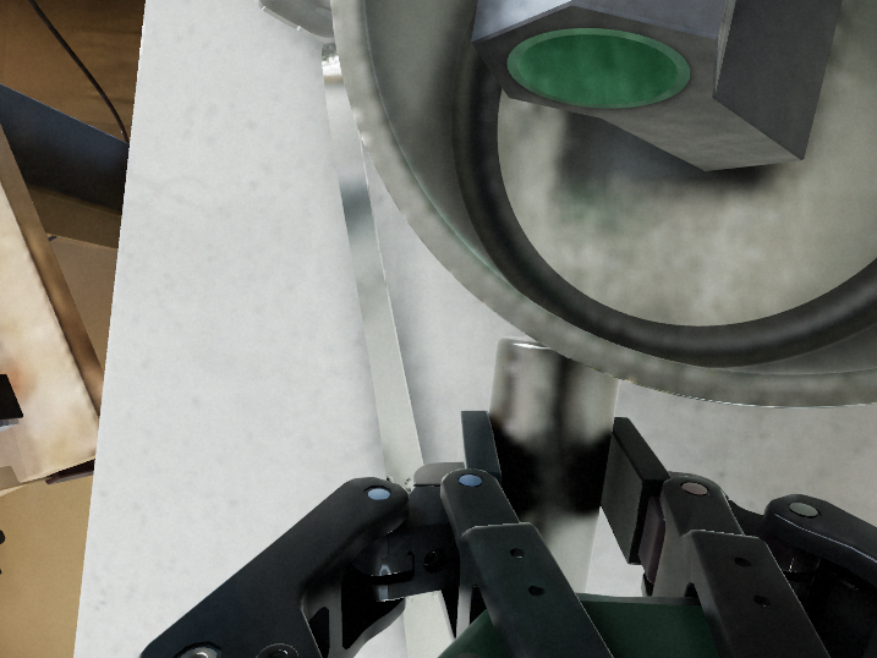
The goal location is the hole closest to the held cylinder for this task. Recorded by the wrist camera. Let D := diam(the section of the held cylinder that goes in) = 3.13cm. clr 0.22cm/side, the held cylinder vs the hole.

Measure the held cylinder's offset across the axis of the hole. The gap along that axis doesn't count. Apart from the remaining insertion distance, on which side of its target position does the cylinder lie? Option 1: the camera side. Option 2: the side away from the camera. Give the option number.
2
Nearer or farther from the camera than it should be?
farther
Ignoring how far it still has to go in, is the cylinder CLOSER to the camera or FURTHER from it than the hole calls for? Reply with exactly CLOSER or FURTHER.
FURTHER
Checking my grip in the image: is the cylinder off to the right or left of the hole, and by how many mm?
Right, 4.1 mm
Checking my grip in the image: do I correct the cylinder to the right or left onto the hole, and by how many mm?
Left, 4.1 mm
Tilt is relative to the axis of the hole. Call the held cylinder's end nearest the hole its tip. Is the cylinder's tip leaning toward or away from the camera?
It's leaning toward the camera.
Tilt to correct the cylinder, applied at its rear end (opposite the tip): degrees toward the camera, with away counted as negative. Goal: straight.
4°
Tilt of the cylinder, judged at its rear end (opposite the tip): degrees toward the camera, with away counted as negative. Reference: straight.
-4°
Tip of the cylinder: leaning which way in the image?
Left
